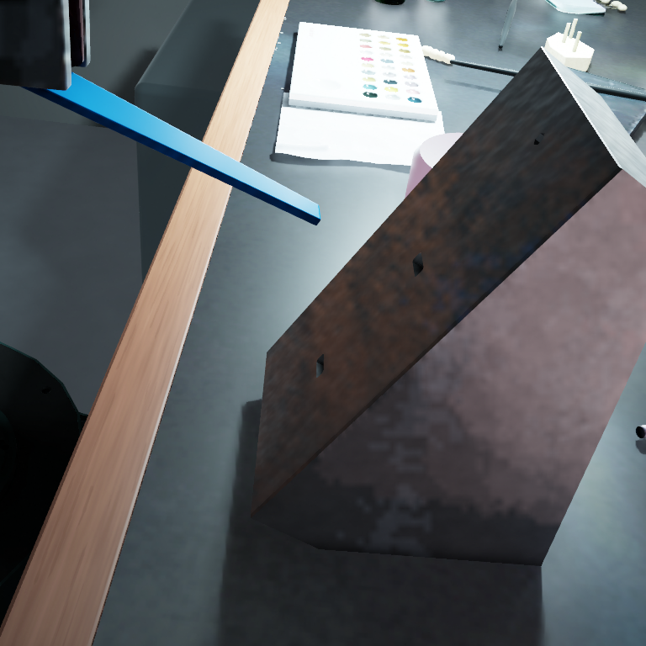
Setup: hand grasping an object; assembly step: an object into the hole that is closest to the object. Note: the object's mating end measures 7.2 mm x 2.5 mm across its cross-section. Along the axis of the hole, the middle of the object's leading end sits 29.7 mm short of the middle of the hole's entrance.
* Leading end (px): (319, 216)
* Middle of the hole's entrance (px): (417, 264)
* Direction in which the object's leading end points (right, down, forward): [0.86, 0.39, 0.32]
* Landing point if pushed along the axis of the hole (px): (408, 273)
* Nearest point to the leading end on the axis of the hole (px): (328, 206)
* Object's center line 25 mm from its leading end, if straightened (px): (236, 163)
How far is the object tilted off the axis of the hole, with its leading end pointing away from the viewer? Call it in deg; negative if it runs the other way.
-1
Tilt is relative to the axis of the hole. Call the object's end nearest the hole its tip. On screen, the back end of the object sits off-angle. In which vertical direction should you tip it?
Up
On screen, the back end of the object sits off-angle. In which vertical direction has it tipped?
Down
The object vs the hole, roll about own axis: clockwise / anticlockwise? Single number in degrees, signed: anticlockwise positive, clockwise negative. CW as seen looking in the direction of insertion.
-9
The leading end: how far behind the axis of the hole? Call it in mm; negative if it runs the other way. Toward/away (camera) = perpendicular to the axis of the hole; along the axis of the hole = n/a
1.5
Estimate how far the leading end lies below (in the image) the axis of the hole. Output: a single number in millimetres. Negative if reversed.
3.4
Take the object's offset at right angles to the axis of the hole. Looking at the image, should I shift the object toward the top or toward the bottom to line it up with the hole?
Shift it toward the top of the image.
